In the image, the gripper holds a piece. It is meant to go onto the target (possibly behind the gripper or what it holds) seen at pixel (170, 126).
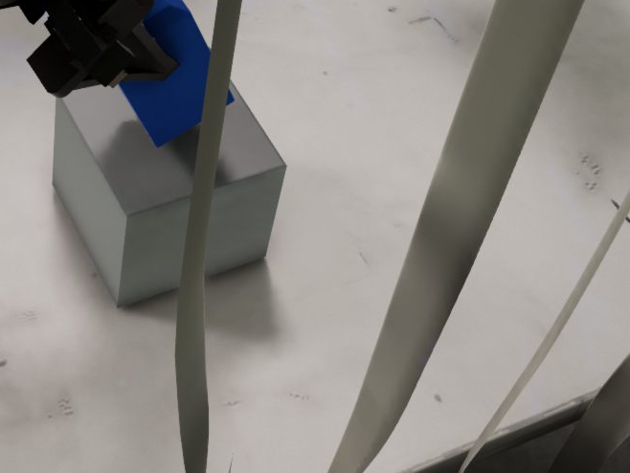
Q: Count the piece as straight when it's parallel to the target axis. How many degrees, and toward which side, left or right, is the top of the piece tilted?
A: 24 degrees, left

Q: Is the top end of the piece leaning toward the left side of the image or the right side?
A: Left side

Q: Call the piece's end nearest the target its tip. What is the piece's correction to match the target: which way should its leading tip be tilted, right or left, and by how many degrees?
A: Left, 24 degrees

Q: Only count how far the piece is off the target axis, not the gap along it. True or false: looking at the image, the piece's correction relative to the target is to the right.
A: False

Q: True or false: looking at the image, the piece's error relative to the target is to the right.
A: True

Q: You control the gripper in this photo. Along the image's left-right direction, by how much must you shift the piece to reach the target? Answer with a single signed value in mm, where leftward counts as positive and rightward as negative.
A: +1.7 mm

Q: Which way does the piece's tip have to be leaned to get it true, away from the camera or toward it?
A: Toward

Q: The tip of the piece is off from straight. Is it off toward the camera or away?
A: away

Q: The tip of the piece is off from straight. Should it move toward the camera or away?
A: toward
